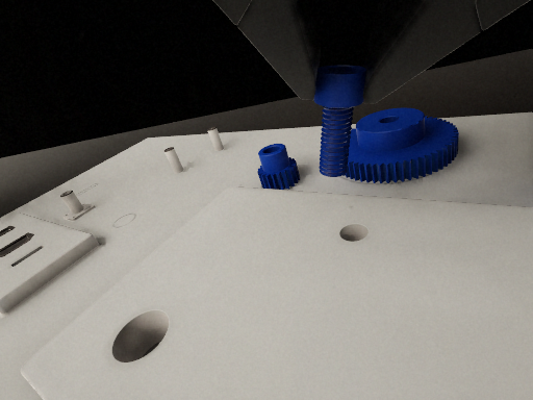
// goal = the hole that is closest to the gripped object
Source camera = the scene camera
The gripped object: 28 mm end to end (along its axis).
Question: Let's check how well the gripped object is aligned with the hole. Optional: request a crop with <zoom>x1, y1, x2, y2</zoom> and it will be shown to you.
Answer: <zoom>180, 70, 460, 350</zoom>
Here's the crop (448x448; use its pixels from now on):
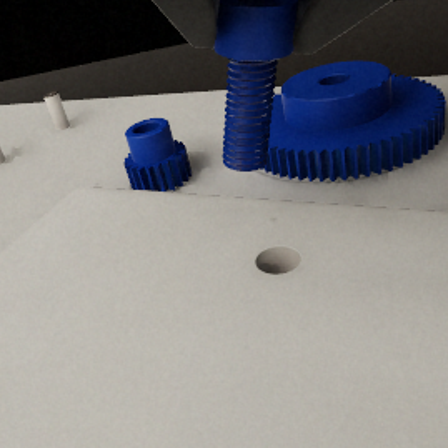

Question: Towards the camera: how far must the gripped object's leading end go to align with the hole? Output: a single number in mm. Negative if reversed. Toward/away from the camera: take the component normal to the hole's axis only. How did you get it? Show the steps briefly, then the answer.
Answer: Lower end at (244, 161), hole at (277, 259)
Gap along the axis ≈ 23.9 mm
Pushed straight in, it lands at (263, 261)
Its miss has a component of 0.2 px away from the camera
Scale that way ≈ 3.0 px/mm
Offset = 0.2 / 3.0 = 0.1 mm
So: 0.1

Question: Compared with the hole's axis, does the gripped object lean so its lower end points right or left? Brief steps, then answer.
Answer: Lower end at (244, 161)
20 mm back along its center line: (253, 52)
If it were straight, that would be at (224, 56)
The difference has a component of 29.2 px right
At about 6.24 px/mm, that's 29.2 / 6.24 = 4.7 mm
Its upper end leans asin(4.7 / 20) = 14° that way, so its lower end points left
So: Left

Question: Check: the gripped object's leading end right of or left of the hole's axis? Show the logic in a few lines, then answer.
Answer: Lower end at (244, 161), hole at (277, 259)
Gap along the axis ≈ 23.9 mm
Pushed straight in, it lands at (263, 261)
Its miss has a component of 15.0 px left
Scale that way ≈ 4.93 px/mm
Offset = 15.0 / 4.93 = 3.0 mm
So: Left

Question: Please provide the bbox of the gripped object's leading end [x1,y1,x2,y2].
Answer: [221, 151, 266, 171]

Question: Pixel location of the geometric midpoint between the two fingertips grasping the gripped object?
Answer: (246, 34)

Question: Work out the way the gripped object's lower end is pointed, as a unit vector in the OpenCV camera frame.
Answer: [0.04, 0.85, 0.53]

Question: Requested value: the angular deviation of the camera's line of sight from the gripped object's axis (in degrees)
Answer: 63 deg
